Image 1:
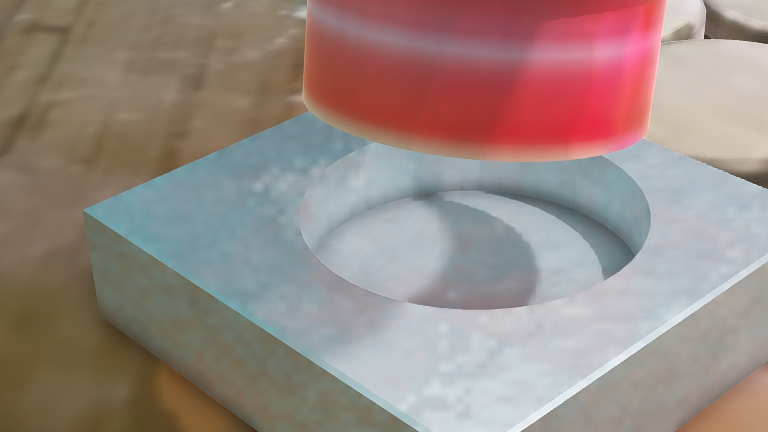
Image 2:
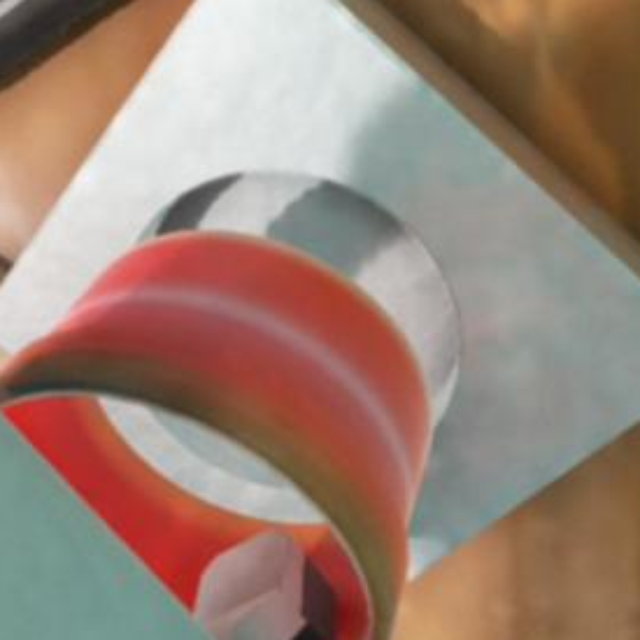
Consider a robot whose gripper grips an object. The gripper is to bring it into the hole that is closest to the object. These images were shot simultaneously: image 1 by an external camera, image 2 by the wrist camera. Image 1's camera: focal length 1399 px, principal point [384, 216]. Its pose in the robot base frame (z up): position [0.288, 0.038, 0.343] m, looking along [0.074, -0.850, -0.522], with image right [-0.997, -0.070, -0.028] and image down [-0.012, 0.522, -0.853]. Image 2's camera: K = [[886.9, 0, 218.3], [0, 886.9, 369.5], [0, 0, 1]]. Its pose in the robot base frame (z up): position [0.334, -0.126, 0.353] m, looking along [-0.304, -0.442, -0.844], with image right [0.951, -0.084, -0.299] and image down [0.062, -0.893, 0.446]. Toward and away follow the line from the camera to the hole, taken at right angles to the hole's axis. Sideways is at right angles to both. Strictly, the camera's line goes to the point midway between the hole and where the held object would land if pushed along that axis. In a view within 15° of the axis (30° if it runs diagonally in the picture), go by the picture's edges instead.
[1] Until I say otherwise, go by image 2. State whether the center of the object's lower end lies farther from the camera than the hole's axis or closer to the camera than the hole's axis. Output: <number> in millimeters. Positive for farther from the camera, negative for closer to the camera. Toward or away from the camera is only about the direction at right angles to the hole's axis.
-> -0.7
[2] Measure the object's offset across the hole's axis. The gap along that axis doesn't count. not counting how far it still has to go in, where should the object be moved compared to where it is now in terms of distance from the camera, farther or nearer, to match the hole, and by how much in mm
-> farther, 0.7 mm
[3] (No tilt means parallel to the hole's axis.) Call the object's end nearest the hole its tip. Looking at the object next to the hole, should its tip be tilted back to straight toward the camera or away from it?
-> Its tip should be tilted back away from the camera.
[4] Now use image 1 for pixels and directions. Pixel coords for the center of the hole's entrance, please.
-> [473, 208]
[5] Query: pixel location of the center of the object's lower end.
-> [474, 105]
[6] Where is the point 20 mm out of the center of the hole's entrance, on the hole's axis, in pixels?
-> [474, 119]
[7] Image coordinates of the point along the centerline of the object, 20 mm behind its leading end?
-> [484, 1]
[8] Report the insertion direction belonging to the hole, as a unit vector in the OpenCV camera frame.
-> [0.03, 0.85, 0.52]
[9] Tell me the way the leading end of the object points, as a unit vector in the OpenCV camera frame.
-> [-0.07, 0.93, 0.36]
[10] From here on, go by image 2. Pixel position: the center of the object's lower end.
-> [244, 394]
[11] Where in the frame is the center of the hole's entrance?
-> [278, 343]
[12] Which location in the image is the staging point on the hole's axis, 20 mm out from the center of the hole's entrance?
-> [251, 390]
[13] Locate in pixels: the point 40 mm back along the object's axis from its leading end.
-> [151, 567]
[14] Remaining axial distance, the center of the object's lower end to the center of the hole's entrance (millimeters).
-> 23.5 mm
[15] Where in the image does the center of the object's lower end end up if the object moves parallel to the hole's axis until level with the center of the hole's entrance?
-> [277, 339]
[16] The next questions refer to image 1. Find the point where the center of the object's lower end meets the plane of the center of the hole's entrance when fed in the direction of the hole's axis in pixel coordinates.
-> [474, 211]
